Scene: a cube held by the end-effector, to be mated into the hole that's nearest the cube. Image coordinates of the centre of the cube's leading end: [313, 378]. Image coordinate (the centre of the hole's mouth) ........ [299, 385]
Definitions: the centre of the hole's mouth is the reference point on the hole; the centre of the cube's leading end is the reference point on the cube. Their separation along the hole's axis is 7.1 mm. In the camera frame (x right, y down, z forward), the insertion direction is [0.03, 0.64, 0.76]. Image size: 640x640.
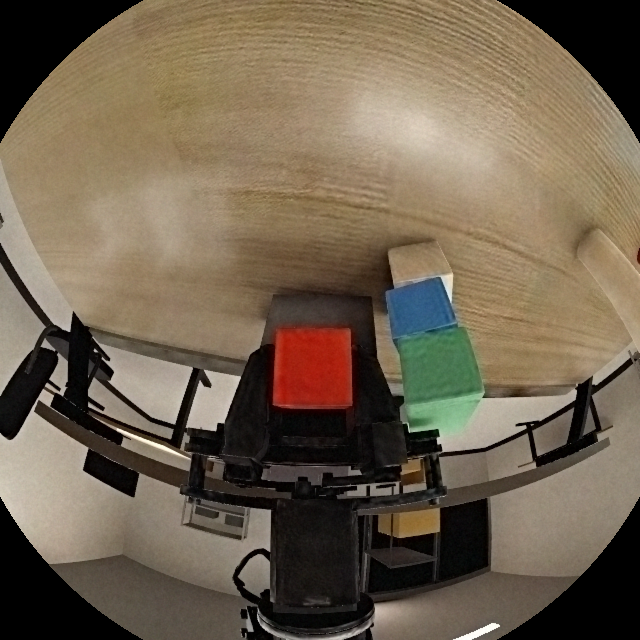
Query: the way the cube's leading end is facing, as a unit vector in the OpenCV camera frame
[0.02, 0.38, 0.93]
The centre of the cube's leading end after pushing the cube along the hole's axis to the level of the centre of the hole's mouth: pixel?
[314, 384]
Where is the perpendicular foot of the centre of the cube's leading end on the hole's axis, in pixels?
[297, 379]
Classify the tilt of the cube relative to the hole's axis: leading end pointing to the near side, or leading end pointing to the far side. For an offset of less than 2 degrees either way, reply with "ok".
far side
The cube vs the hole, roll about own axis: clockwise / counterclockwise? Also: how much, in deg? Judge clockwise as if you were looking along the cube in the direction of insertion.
3 degrees counterclockwise
